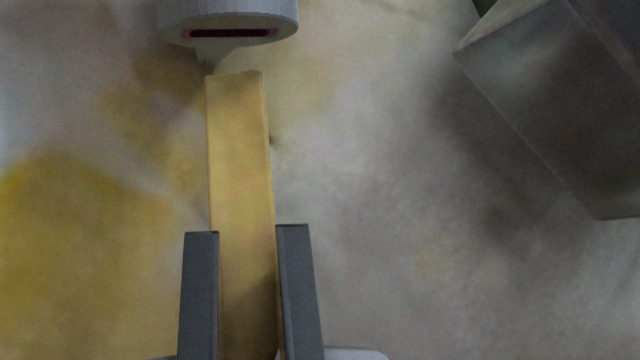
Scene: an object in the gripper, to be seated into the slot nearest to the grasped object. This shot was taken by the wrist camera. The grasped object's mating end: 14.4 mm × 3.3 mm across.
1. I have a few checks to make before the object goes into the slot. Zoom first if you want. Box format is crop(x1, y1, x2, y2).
crop(110, 0, 400, 290)
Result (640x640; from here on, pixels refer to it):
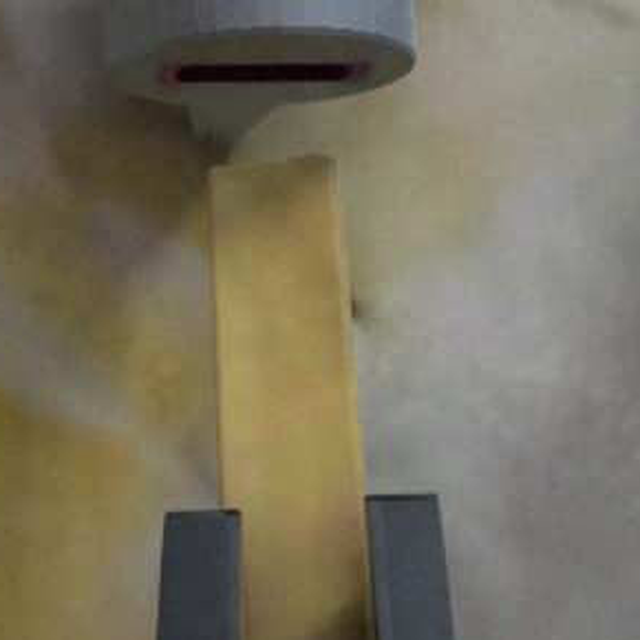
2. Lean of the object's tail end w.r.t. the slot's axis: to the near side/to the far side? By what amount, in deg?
near side, 14.3 degrees
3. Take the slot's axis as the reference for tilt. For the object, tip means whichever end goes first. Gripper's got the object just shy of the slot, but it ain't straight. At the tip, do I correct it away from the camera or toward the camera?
Toward
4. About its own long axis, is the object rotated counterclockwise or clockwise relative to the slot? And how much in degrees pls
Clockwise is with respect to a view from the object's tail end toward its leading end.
counterclockwise, 16.5 degrees
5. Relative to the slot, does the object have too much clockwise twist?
No.
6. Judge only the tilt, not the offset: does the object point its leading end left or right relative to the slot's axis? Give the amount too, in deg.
right, 0.4 degrees
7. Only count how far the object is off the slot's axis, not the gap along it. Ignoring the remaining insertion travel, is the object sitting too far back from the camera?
Yes.
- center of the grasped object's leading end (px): (272, 162)
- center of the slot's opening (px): (264, 73)
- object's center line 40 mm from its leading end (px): (296, 539)
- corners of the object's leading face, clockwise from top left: (204, 161), (335, 149), (338, 162), (210, 174)
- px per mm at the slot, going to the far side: 2.3
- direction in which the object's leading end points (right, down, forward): [-0.09, -0.95, 0.29]
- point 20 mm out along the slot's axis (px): (278, 268)
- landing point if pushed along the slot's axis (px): (266, 80)
